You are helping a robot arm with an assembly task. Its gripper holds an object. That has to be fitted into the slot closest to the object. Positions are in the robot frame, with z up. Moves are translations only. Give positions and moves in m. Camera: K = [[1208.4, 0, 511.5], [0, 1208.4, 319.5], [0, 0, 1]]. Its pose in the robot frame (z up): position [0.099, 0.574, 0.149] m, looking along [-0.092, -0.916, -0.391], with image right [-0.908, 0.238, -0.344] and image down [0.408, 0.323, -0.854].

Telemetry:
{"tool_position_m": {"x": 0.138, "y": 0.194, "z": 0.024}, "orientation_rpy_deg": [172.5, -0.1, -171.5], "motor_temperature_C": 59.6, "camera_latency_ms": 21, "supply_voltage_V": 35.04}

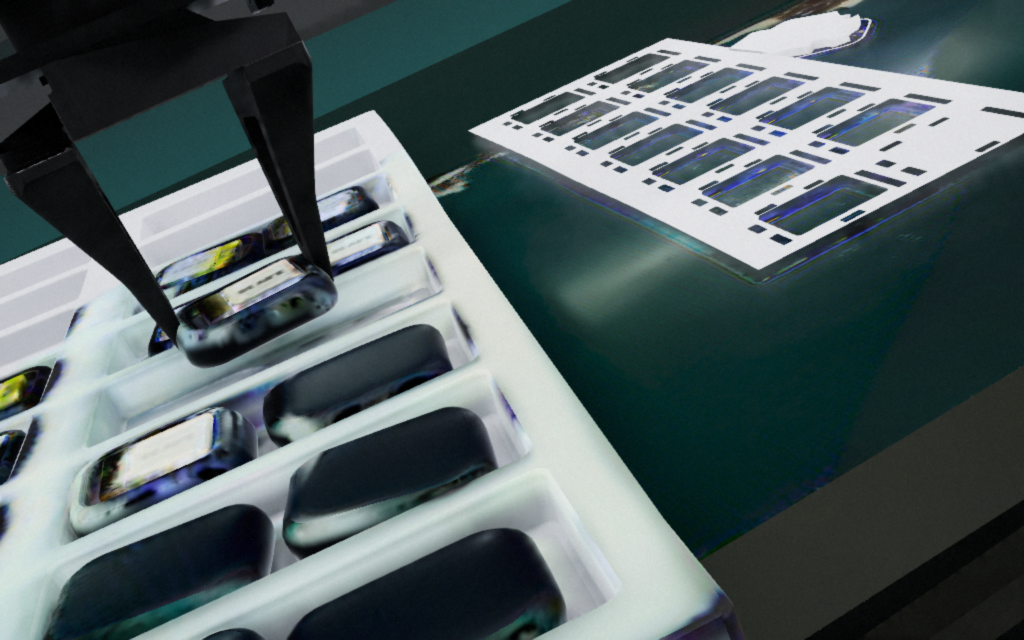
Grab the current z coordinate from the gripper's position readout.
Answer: 0.024
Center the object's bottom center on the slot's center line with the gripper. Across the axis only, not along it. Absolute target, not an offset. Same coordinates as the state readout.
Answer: {"x": 0.139, "y": 0.198, "z": 0.024}
